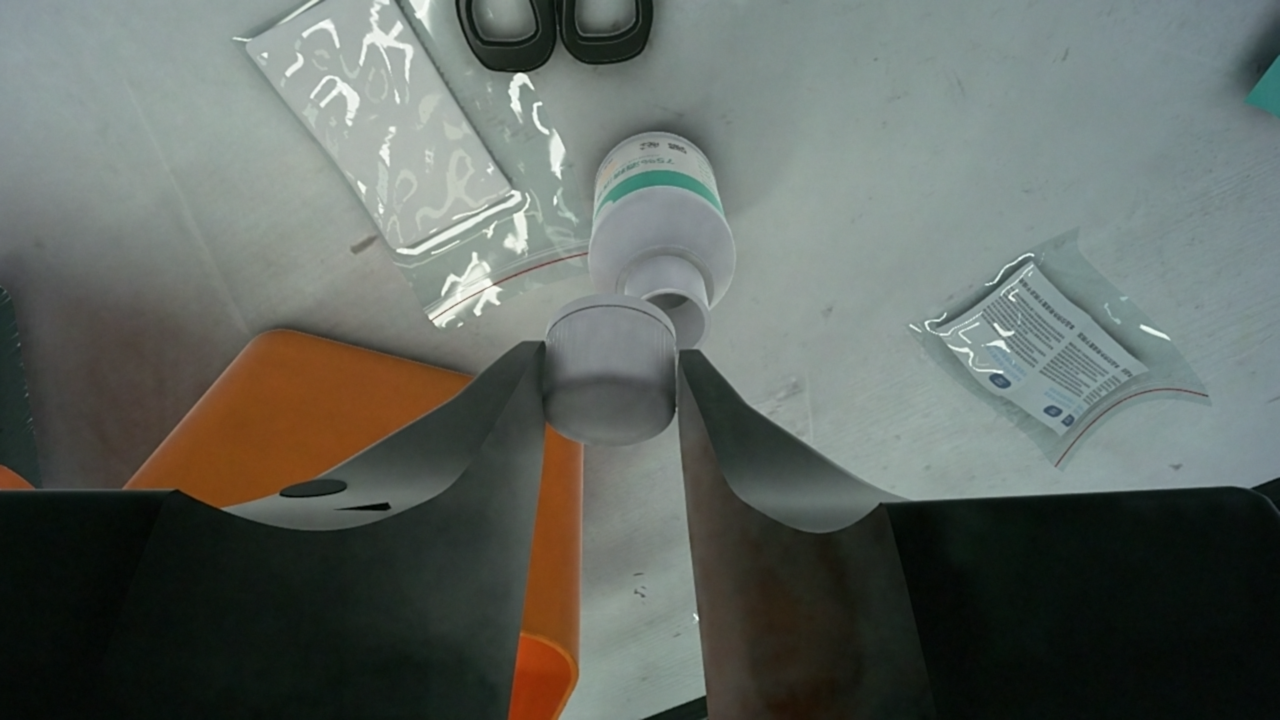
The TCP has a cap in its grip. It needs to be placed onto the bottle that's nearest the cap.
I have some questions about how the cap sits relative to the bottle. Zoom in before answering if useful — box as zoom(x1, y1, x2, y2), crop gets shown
zoom(470, 50, 910, 490)
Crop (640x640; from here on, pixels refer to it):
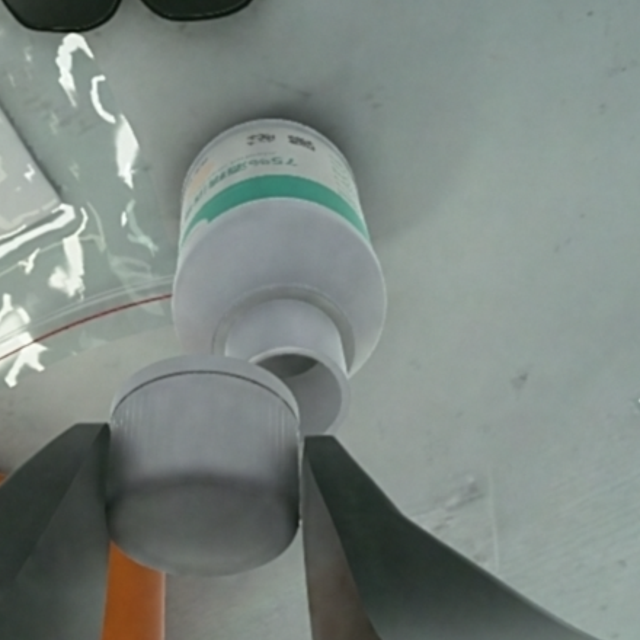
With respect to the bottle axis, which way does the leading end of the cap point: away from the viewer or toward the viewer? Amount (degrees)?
17.1° toward
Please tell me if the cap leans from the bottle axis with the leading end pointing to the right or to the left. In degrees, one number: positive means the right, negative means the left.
+1.6
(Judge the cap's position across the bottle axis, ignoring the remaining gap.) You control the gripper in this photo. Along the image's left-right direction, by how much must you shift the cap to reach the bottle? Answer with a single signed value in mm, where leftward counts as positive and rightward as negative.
-13.8 mm
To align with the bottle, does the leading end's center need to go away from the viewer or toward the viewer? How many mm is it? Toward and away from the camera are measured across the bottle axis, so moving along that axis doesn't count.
16.3 mm away
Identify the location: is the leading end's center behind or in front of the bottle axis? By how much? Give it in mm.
16.3 mm in front
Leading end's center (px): (205, 418)
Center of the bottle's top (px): (288, 400)
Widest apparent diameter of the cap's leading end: 187 px
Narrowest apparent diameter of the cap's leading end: 121 px
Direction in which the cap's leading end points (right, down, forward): [0.00, -0.78, 0.62]
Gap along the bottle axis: 30.4 mm
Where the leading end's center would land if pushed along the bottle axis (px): (207, 324)
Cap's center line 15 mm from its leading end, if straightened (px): (203, 476)
